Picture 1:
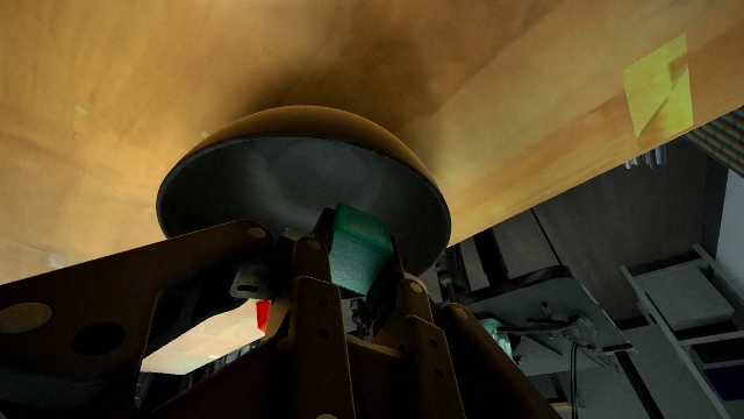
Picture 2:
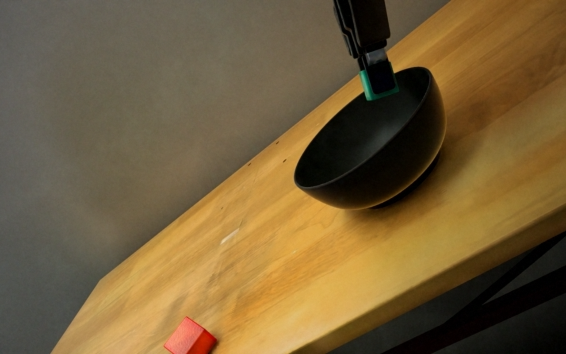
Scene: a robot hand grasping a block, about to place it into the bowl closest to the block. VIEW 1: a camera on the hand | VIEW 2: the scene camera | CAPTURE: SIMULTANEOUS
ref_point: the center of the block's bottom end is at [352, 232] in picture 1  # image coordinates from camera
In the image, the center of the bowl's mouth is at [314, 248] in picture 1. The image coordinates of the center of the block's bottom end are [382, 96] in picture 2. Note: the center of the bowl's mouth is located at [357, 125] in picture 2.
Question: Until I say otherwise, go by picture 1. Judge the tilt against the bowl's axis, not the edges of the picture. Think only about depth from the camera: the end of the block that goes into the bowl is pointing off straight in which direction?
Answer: Away from the camera
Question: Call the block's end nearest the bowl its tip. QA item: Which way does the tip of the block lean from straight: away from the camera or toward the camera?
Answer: The tip leans 26.4° away from the camera.
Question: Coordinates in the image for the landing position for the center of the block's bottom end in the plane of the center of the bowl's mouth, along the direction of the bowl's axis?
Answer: [352, 220]
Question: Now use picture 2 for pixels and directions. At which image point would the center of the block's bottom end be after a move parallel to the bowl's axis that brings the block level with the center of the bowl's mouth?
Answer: [388, 102]
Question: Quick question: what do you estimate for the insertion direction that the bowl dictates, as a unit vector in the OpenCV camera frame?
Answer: [0.67, 0.68, 0.29]
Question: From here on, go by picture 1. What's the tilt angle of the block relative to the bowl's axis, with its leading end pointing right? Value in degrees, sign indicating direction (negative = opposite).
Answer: 2.4
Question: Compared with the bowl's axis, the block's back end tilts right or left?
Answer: left
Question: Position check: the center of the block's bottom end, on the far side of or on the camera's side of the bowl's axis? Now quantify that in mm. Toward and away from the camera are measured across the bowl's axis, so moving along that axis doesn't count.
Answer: camera's side, 31.3 mm
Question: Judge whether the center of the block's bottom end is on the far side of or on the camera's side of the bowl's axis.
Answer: camera's side
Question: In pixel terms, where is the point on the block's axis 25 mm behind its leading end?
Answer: [351, 258]
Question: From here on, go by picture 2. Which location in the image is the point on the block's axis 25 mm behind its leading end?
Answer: [375, 71]
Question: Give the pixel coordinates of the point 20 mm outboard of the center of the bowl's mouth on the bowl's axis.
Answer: [344, 111]
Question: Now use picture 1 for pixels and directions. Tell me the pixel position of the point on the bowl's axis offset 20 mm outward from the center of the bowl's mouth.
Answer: [311, 277]
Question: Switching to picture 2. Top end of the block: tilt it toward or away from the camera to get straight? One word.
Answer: toward
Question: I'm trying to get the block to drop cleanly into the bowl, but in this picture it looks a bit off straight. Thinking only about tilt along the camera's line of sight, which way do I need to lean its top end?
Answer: Toward the camera
